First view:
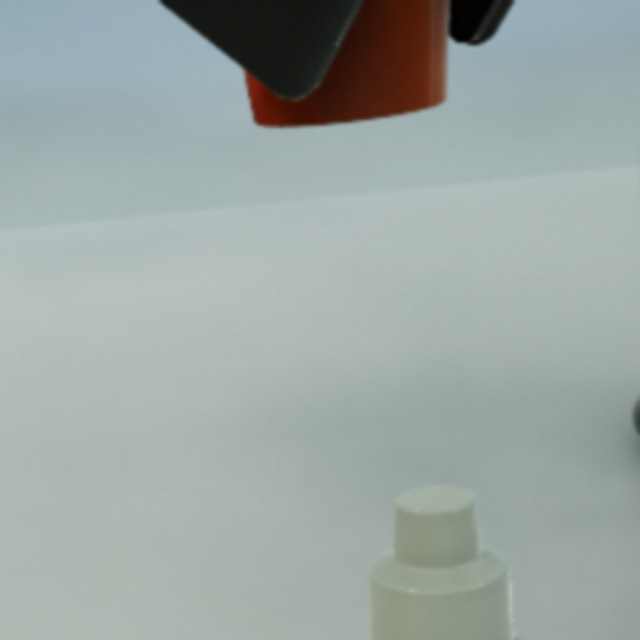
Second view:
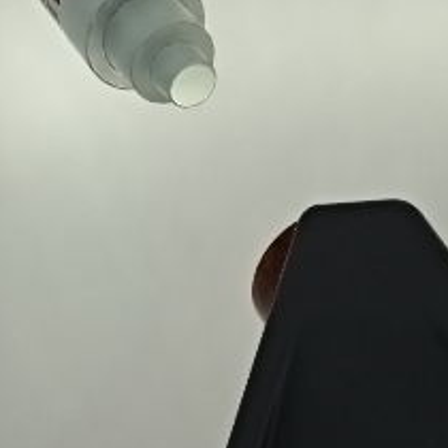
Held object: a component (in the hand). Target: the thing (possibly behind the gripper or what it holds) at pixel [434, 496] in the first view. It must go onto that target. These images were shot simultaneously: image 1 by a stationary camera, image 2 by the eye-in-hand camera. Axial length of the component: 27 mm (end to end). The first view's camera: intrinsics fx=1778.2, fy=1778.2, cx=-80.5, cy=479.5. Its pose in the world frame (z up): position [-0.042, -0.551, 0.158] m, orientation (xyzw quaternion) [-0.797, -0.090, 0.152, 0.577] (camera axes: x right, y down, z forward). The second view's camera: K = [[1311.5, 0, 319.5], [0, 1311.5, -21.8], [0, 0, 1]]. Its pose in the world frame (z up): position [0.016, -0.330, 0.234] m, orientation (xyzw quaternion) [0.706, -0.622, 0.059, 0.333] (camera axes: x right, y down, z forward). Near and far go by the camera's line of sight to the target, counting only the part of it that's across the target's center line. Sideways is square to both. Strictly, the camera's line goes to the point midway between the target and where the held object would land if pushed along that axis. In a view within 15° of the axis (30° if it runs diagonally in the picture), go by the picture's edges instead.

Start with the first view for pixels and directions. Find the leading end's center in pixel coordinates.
[349, 113]

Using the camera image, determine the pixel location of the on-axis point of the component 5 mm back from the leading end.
[344, 49]

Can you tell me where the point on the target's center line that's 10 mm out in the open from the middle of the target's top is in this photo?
[427, 382]

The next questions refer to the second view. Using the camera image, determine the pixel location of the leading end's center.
[312, 269]

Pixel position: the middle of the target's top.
[192, 85]

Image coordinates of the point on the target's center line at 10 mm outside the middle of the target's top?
[229, 125]

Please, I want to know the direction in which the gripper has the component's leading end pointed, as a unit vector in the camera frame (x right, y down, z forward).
[-0.49, -0.40, 0.77]

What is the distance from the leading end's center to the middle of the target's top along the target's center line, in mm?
32

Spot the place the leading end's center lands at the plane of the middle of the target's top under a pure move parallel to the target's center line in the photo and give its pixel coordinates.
[183, 120]

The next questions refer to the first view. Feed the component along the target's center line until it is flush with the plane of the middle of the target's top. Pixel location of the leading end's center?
[375, 497]

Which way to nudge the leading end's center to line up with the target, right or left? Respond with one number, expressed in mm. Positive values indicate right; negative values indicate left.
5

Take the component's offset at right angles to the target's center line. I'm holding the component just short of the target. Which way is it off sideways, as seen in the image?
Left.

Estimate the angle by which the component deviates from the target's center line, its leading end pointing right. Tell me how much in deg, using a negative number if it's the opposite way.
0

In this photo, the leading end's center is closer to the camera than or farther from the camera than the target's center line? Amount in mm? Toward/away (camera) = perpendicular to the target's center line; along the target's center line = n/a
1 mm farther

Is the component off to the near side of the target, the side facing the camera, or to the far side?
far

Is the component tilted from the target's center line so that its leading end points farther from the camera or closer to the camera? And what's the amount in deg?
1 degree closer

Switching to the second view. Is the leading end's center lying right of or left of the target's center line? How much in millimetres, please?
4 mm left

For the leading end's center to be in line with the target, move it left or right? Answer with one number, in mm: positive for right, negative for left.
4
